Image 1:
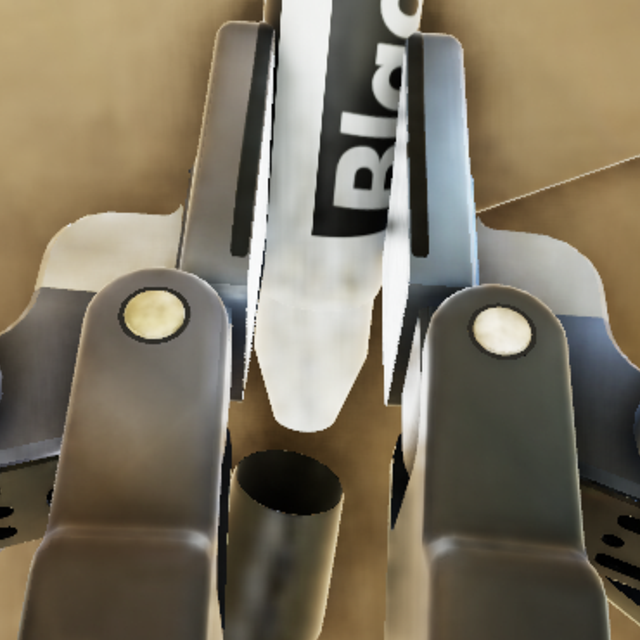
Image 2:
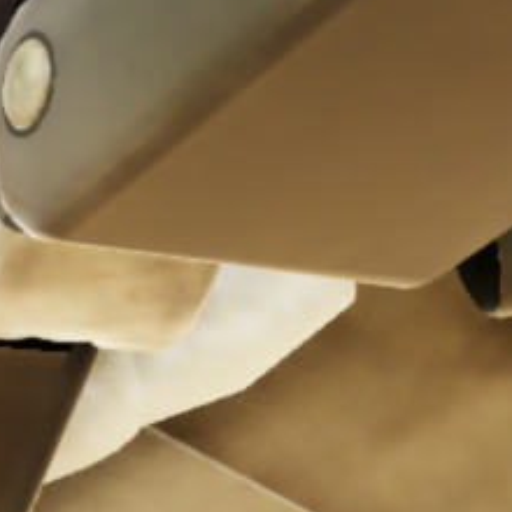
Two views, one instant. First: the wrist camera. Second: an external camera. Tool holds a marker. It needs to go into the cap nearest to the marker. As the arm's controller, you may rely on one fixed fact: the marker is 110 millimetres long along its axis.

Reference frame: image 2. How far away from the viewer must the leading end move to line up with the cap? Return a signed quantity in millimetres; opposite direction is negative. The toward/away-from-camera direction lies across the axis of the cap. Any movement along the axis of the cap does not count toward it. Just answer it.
0
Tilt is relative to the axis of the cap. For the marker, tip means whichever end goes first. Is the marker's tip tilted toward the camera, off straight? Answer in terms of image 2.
No.
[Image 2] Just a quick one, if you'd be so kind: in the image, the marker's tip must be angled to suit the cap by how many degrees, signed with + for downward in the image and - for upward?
+5°
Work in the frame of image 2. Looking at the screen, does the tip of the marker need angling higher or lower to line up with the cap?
Lower
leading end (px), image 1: (304, 415)
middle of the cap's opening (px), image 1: (289, 482)
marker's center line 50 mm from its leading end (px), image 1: (340, 33)
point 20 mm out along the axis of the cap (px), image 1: (320, 354)
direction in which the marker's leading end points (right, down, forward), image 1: [-0.09, 0.92, 0.38]
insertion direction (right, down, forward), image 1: [-0.22, 0.90, 0.37]
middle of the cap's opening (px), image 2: (468, 219)
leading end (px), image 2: (331, 253)
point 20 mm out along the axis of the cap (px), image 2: (214, 286)
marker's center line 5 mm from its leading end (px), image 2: (270, 275)
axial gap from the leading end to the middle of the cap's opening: 11 mm
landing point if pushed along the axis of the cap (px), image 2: (469, 217)
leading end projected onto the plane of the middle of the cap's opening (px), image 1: (287, 483)
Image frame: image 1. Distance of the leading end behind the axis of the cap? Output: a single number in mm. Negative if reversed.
0
